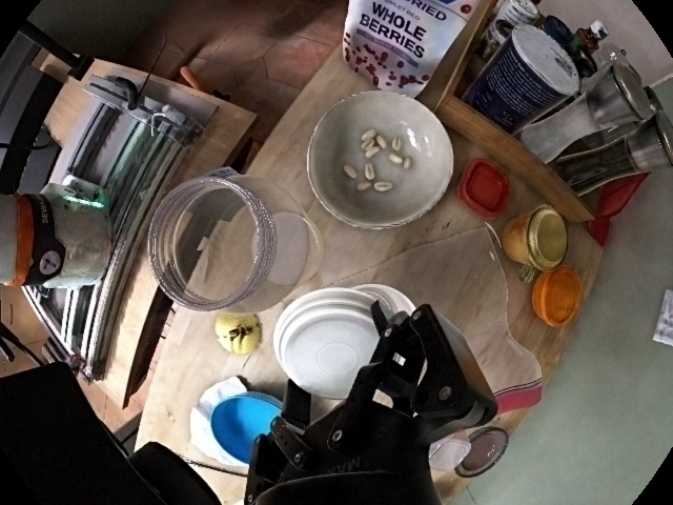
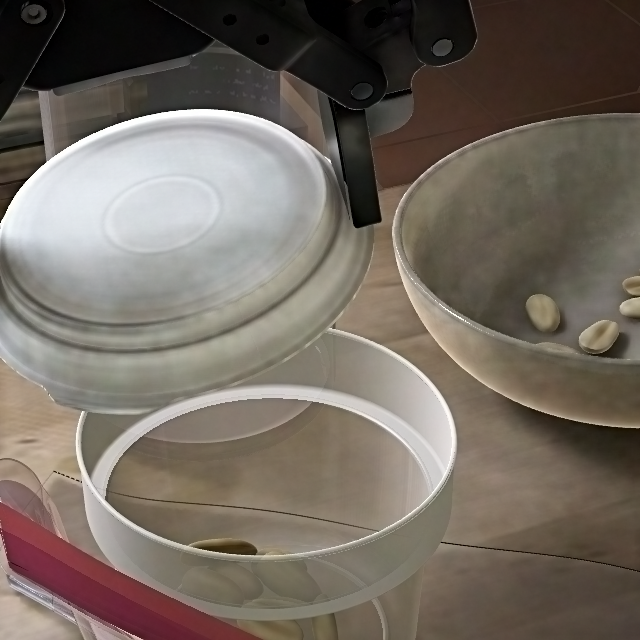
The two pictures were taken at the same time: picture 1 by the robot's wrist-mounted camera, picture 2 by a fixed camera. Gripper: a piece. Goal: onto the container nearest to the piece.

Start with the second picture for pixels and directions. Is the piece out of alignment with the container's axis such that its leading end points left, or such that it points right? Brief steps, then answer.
Leading end at (173, 263)
10 mm back along its center line: (164, 232)
If it were straight, that would be at (171, 228)
The difference has a component of 7.0 px left
At about 4.26 px/mm, that's 7.0 / 4.26 = 1.6 mm
Its back end leans asin(1.6 / 10) = 9° that way, so its leading end points right
So: Right

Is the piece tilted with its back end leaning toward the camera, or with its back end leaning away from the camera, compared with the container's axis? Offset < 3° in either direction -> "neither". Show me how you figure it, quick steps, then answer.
Leading end at (173, 263)
10 mm back along its center line: (164, 232)
If it were straight, that would be at (171, 228)
The difference has a component of 3.3 px toward the camera
At about 2.2 px/mm, that's 3.3 / 2.2 = 1.5 mm
Its back end leans asin(1.5 / 10) = 9° that way, so its leading end points away from the camera
So: Toward

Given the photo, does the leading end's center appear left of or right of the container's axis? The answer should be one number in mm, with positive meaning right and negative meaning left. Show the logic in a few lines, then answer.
Leading end at (173, 263), container at (265, 429)
Gap along the axis ≈ 36.0 mm
Pushed straight on, it lands at (179, 386)
Its miss has a component of 84.6 px left
Scale that way ≈ 4.08 px/mm
Offset = 84.6 / 4.08 = 20.7 mm
So: -20.7

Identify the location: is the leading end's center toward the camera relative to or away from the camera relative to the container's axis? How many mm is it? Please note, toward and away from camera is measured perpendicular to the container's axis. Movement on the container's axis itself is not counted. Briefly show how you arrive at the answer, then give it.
The second picture: leading end at (173, 263), container at (265, 429)
The first picture: leading end at (338, 349), container at (371, 336)
Let g be the gap along the axis, d the offset away from the second picture's camera, and s the offset to the right in the second picture
s ≈ -20.7 mm
In the second picture it looks 40.0 mm out along the axis: 0.79 g + 0.61 d + 0.02 s = 40.0
In the first picture it looks 1.0 mm out along the axis: 0.32 g - 0.89 d - 0.32 s = 1.0
Solving: g = 36.2 mm, d = 19.3 mm
So: 19.3 mm away
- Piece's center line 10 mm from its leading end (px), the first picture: (338, 357)
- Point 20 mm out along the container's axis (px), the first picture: (374, 343)
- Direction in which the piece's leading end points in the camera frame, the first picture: [0.04, -0.21, 0.98]
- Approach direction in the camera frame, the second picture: [0.00, 0.83, 0.56]
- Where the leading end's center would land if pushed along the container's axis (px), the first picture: (339, 335)

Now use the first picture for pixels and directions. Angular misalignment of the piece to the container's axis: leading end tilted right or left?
Right

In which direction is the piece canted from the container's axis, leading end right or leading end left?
Right
